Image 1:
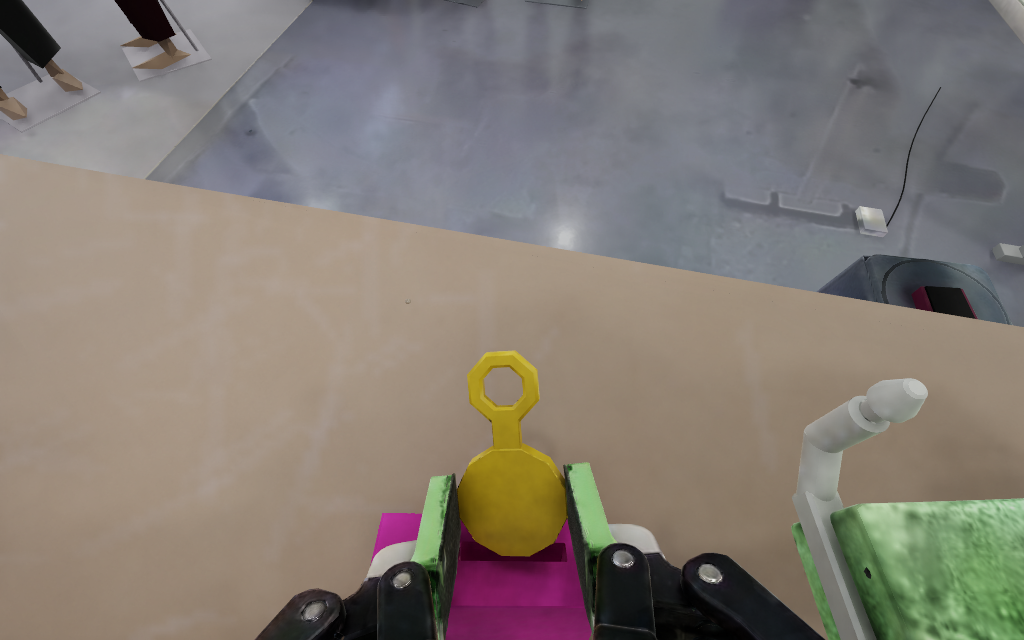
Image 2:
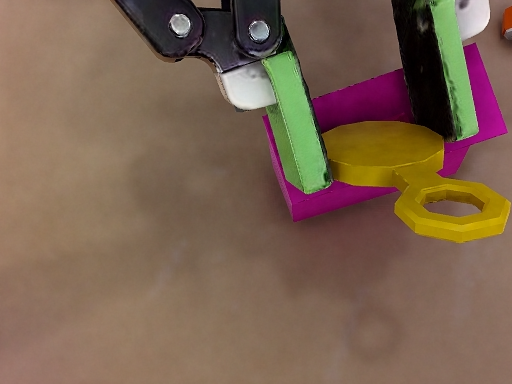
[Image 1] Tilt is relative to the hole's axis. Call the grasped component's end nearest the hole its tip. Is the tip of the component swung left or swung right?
It's swung right.
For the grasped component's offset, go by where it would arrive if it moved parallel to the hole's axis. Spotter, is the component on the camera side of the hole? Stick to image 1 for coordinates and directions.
Yes
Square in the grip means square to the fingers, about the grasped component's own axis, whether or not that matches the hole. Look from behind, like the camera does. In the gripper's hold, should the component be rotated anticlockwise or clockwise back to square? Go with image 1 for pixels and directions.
It should be rotated anticlockwise by 10 degrees.
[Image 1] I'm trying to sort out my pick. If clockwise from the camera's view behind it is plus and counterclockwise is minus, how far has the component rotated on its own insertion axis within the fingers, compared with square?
10°
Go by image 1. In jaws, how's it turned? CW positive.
+10°
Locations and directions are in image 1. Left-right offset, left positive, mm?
-1.1 mm
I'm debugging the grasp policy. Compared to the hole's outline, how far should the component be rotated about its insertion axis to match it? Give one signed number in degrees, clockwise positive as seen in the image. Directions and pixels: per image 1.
-11°
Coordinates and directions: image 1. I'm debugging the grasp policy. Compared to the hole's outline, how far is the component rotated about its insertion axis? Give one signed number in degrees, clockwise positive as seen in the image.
11°
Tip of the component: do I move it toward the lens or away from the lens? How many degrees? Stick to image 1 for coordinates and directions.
Away from the lens, 29°
